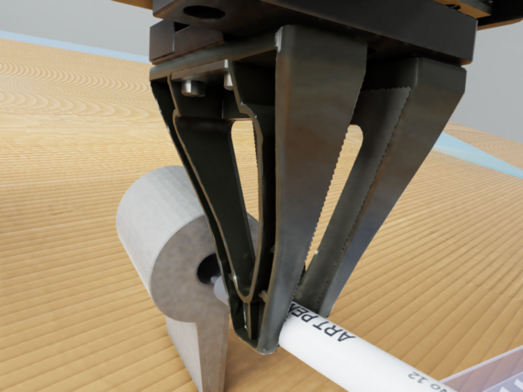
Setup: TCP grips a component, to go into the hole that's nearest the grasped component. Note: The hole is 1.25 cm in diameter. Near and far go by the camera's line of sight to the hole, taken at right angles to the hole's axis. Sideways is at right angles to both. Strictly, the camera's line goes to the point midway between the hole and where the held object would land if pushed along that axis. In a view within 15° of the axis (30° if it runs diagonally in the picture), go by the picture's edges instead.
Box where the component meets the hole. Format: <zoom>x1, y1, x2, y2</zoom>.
<zoom>160, 220, 260, 320</zoom>
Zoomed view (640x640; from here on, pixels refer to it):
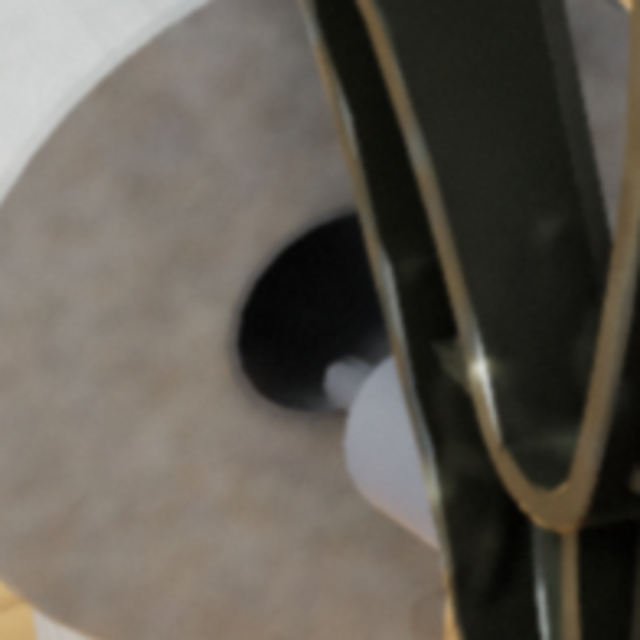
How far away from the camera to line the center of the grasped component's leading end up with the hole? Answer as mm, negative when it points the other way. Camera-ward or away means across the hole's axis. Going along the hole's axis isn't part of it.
-2.6
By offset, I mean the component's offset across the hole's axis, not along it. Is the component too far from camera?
Yes
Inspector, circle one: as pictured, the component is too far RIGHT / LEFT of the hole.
Left
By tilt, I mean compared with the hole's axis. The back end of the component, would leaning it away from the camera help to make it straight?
Yes
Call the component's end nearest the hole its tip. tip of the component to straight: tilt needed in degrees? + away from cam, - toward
-11.1°
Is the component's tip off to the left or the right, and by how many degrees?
The left, 10.6°
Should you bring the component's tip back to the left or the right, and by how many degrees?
The right, 10.6°
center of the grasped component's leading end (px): (338, 374)
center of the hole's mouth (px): (344, 312)
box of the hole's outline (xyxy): [237, 211, 448, 411]
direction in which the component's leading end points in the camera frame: [-0.56, -0.12, 0.82]
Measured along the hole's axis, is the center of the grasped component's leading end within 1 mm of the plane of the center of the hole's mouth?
yes
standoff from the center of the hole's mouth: 0.7 mm
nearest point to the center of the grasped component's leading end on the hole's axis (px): (350, 319)
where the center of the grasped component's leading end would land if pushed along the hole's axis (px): (332, 368)
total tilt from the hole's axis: 15.4 degrees
